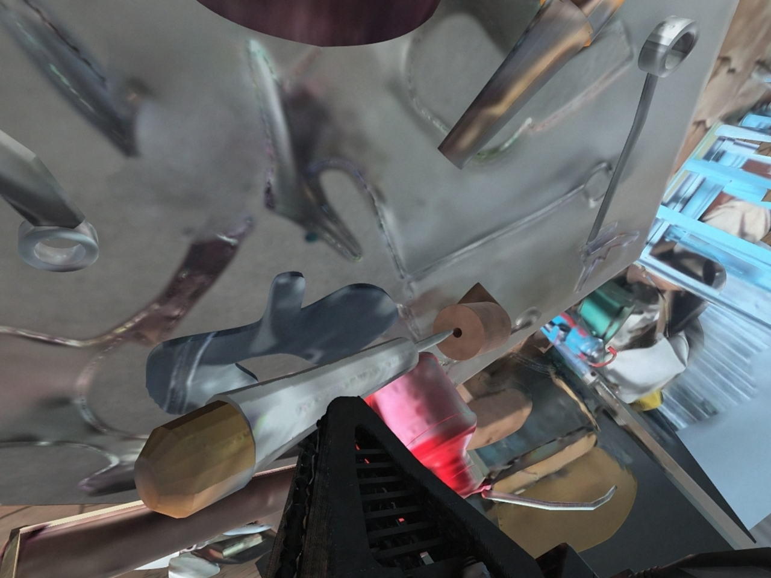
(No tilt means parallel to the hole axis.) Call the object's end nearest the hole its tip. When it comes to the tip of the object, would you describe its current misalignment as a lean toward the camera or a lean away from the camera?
Away

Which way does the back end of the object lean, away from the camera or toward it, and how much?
Toward the camera, 4 degrees.

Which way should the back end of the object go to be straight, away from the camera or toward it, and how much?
Away from the camera, 4 degrees.

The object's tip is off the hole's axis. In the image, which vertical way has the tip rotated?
Up

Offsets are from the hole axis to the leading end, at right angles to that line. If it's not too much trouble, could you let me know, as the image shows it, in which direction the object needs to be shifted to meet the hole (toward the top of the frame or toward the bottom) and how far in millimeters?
Toward the bottom of the frame, 1.8 mm

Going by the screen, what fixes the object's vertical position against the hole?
Bring it lower

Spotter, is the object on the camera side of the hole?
No

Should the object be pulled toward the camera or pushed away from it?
pulled
